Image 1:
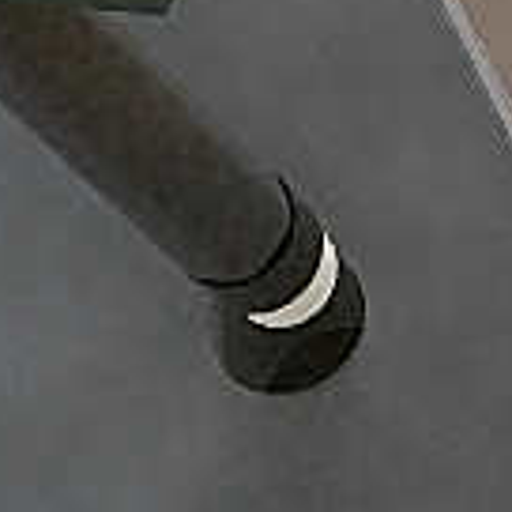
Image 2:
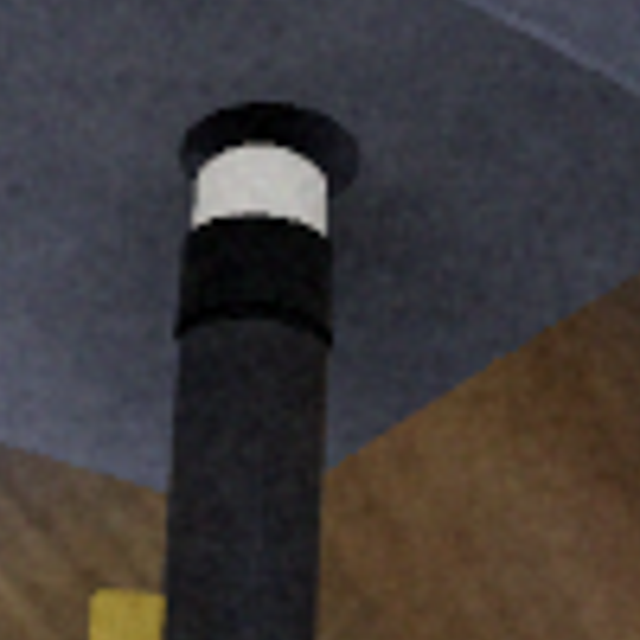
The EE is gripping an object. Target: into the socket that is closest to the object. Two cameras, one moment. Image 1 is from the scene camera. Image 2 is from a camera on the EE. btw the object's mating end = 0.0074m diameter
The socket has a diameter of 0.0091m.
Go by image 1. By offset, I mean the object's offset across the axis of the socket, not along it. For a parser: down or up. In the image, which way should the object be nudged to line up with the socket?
down

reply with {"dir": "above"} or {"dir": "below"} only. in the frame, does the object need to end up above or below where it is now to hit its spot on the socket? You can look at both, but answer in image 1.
{"dir": "below"}

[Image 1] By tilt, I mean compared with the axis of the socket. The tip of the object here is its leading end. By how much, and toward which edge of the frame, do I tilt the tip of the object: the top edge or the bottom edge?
5° toward the bottom edge

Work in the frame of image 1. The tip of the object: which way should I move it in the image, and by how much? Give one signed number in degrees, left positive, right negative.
4°
